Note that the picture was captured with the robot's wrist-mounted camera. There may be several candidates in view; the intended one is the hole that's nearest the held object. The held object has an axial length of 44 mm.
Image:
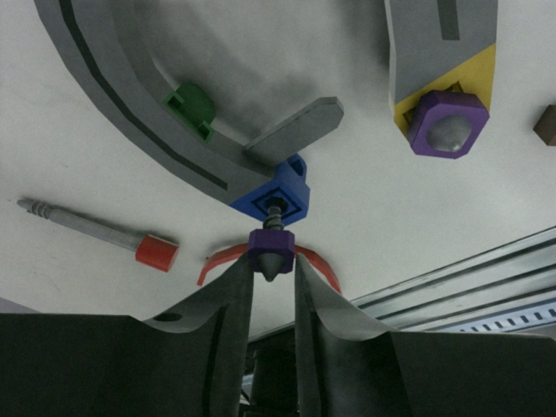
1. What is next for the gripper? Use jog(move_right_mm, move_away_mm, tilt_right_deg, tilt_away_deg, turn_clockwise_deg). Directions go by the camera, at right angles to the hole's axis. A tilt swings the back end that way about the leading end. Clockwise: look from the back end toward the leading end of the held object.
jog(0.5, -0.6, -5, -2, 0)
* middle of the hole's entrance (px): (276, 206)
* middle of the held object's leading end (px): (274, 207)
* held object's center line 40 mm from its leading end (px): (270, 273)
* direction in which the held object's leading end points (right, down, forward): [0.05, -0.74, 0.68]
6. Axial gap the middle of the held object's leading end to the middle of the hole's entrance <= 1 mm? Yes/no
yes
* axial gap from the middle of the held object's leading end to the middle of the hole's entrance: 0 mm
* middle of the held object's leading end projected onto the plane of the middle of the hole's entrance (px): (274, 206)
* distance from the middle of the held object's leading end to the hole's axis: 1 mm
